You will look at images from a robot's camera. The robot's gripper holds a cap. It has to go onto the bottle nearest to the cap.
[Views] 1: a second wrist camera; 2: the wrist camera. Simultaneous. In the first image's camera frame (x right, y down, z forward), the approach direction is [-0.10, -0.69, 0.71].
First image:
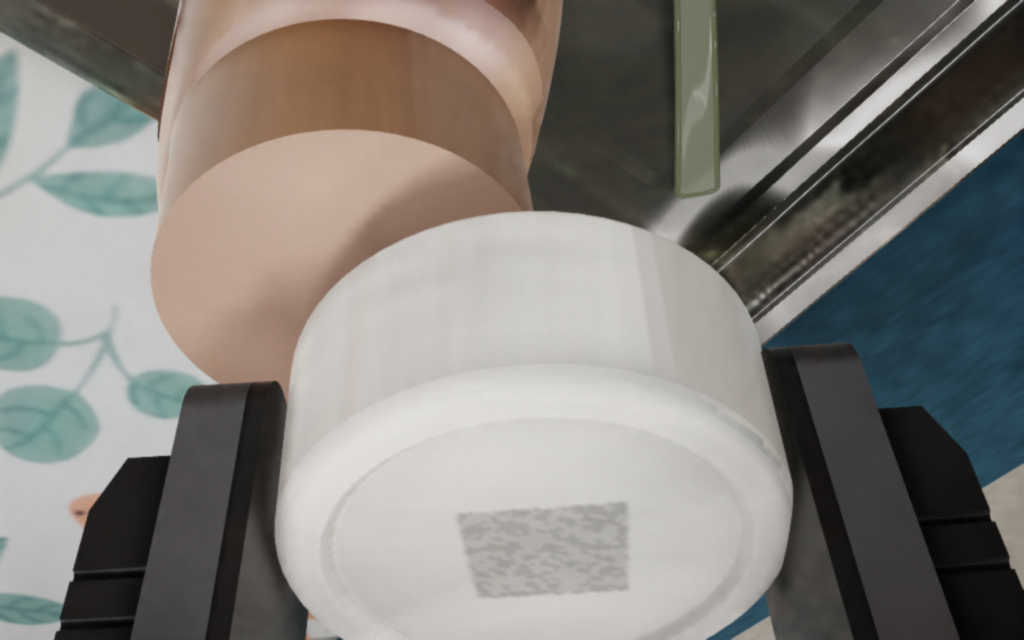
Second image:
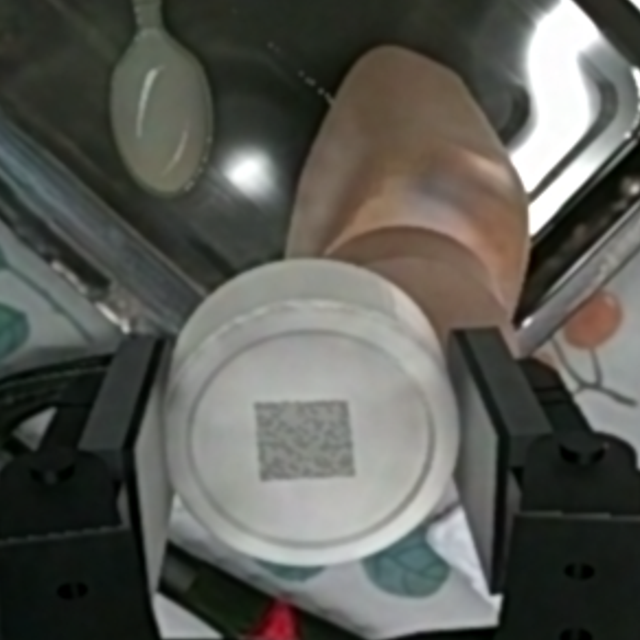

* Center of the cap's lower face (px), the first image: (527, 390)
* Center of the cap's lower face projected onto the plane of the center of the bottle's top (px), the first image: (512, 291)
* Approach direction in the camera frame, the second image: [0.03, -0.21, 0.98]
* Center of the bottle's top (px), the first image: (351, 291)
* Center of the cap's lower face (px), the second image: (307, 389)

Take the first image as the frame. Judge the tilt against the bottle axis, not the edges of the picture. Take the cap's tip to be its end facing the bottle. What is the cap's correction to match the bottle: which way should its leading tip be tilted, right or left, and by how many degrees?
Left, 4 degrees

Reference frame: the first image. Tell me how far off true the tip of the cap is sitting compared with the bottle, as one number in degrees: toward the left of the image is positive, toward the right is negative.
-4°
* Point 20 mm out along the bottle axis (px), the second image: (412, 422)
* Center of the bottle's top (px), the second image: (406, 366)
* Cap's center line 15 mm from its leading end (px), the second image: (310, 435)
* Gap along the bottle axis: 13 mm
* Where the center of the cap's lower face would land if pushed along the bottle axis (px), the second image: (310, 355)

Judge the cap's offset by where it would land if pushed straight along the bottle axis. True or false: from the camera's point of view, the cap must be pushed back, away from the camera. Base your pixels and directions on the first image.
False

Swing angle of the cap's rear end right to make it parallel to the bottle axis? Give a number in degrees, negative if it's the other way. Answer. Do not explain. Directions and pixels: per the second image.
-4
